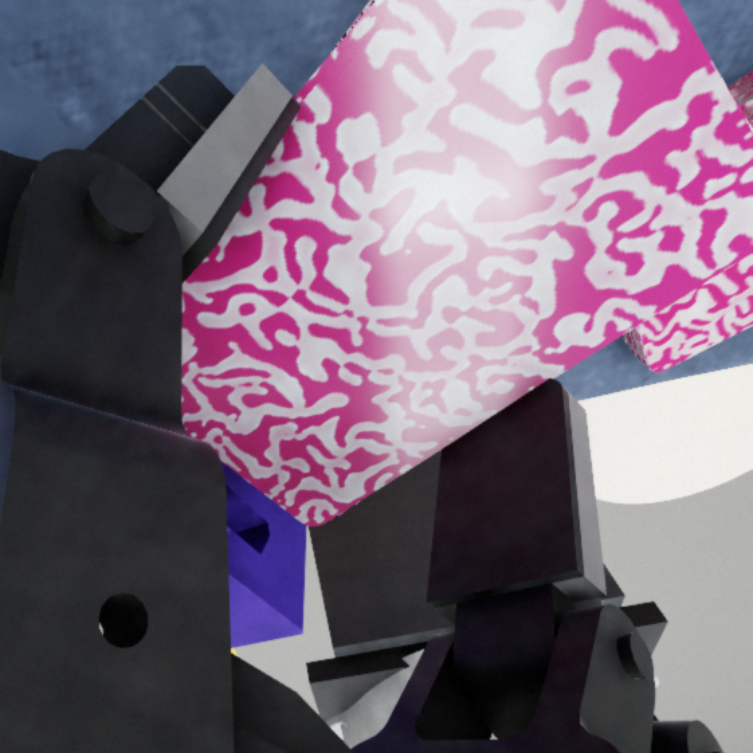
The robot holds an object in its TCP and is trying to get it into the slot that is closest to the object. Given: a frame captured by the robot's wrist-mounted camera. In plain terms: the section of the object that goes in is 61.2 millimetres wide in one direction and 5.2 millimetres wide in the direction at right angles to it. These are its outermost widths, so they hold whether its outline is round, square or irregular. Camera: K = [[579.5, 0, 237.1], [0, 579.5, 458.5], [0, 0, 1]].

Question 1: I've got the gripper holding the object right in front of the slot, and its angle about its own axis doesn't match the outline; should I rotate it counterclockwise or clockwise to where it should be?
Rotate it 8.1° counterclockwise.
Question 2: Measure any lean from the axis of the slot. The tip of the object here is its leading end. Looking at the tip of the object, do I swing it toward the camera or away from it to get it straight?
Toward
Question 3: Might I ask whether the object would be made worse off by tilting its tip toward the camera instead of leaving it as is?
No
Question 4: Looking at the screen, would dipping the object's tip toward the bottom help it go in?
No
